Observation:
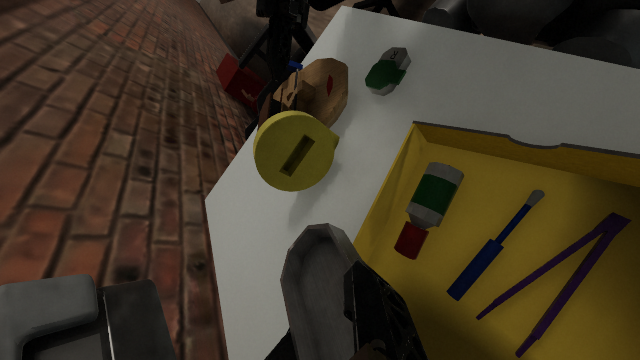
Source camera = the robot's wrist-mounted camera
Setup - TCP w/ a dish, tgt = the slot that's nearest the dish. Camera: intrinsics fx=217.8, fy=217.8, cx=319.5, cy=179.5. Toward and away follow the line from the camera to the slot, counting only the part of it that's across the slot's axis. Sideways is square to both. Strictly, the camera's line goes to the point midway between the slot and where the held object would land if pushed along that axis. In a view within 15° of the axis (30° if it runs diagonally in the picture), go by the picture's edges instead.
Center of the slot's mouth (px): (297, 156)
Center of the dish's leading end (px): (305, 240)
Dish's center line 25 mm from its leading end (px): (314, 263)
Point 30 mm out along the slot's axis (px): (302, 164)
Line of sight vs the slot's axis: 26 degrees
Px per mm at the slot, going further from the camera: 0.6
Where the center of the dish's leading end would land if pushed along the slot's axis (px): (276, 169)
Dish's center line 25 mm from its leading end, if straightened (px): (315, 263)

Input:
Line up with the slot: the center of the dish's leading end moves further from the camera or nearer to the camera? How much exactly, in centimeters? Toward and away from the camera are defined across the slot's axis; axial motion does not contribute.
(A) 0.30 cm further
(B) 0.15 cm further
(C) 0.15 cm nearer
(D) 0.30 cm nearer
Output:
D

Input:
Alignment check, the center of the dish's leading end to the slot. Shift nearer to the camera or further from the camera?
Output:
Nearer

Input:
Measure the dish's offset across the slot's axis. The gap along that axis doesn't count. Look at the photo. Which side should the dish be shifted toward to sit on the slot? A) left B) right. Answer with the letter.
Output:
B

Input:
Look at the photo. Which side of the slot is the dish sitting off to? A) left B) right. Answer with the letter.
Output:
A
